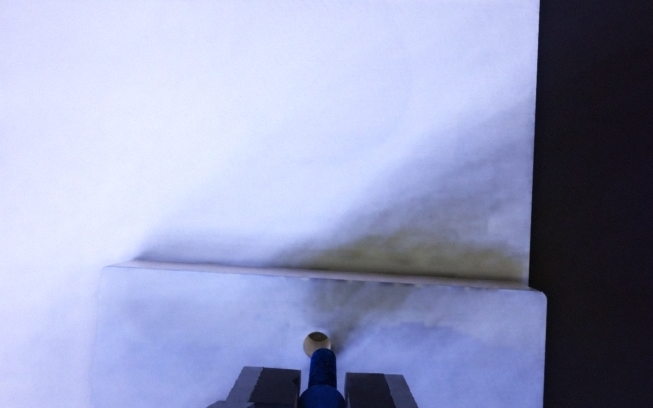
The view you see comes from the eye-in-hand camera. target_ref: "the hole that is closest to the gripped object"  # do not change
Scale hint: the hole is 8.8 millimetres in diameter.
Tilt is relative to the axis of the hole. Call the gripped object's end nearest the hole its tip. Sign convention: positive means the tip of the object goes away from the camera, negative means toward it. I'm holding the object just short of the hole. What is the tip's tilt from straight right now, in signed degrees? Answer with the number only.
-7.4
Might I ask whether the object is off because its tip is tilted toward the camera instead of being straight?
Yes
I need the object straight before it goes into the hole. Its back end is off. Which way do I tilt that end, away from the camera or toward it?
Toward the camera.
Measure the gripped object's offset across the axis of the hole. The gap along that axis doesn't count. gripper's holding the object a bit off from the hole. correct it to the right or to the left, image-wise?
to the left
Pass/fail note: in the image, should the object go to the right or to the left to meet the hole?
To the left
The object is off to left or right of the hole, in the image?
Right
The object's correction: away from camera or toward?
Toward the camera.
